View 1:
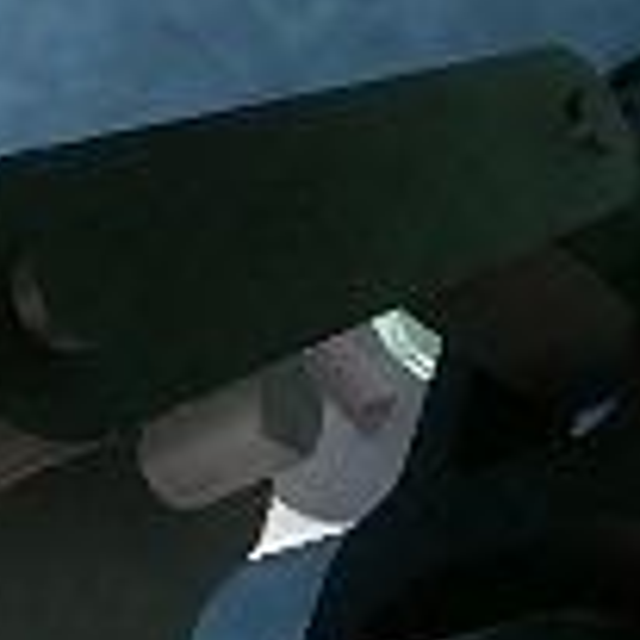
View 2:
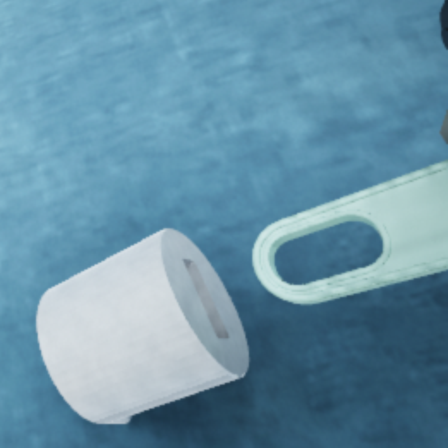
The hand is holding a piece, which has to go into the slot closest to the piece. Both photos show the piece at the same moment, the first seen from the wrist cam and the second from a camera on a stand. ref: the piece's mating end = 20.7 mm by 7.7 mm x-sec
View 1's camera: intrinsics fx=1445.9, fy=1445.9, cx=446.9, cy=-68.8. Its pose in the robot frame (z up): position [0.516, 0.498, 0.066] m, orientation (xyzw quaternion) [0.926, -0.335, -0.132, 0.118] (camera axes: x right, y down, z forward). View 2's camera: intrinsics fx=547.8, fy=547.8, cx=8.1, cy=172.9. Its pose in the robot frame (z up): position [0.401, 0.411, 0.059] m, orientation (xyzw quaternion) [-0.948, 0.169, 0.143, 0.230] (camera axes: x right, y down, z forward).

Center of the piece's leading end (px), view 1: (397, 330)
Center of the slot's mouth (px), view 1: (331, 361)
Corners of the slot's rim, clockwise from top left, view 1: (294, 279), (400, 394), (370, 444), (259, 326)
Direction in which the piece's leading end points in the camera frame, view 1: [-0.73, 0.40, 0.55]
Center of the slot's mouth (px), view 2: (205, 297)
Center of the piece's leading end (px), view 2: (257, 273)
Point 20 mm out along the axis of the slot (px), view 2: (277, 266)
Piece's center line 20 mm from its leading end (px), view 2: (343, 247)
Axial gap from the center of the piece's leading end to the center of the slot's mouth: 14.9 mm
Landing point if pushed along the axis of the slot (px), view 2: (204, 296)
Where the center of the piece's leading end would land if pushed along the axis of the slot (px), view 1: (329, 360)
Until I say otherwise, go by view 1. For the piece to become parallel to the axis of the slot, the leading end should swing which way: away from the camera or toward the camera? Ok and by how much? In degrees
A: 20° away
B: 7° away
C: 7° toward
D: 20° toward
B
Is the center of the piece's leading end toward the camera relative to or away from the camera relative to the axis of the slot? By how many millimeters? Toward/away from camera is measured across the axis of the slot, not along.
0.3 mm toward
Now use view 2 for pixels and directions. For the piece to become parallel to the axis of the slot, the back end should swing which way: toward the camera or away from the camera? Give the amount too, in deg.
3° toward
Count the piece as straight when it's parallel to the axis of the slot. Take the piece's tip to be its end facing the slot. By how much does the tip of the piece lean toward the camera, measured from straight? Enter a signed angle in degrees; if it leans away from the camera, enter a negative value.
3°
